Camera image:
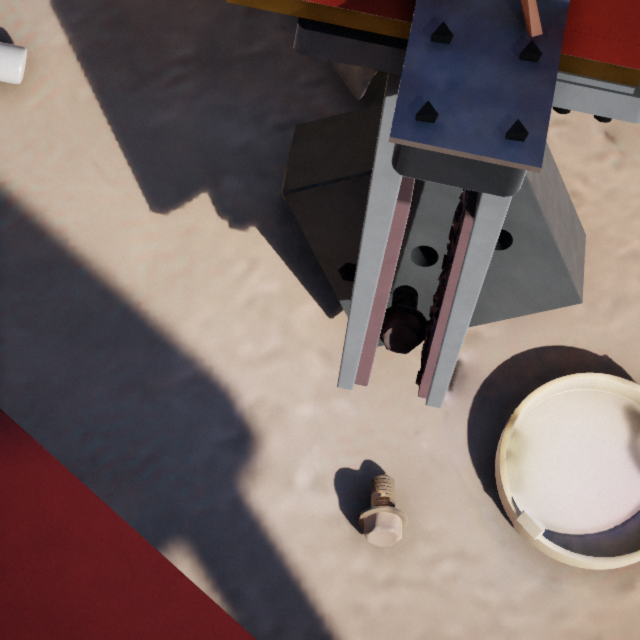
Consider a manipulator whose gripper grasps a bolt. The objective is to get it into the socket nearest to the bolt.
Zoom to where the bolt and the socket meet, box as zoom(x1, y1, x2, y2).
zoom(300, 190, 500, 390)
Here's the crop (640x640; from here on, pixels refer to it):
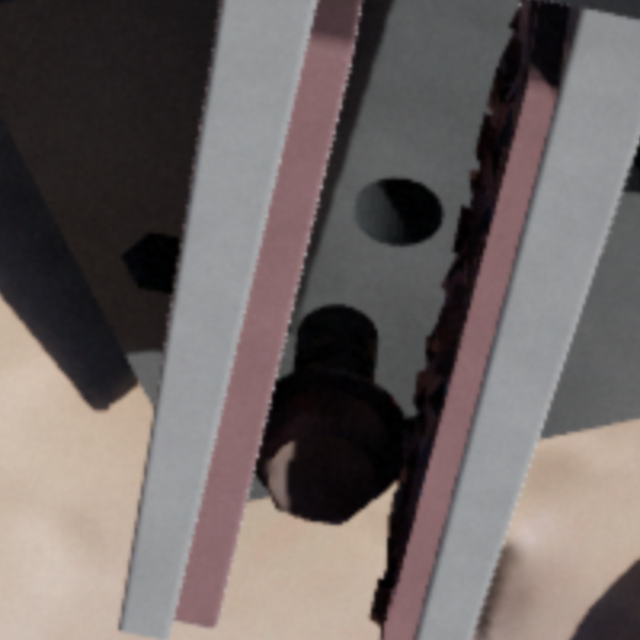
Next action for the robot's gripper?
Swing the bolt's back end 10° to the far side, pivoting on its leading end. Shift the bolt 3.1 mm right and 3.1 mm to the near side. Then slide it straight in.
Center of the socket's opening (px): [397, 212]
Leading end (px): [338, 334]
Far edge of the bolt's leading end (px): [334, 368]
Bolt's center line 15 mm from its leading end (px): [324, 452]
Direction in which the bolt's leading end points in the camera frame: [0.09, -0.55, 0.83]
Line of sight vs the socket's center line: 42°
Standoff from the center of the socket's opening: 10.2 mm
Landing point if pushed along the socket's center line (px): [350, 238]
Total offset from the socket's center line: 4.4 mm
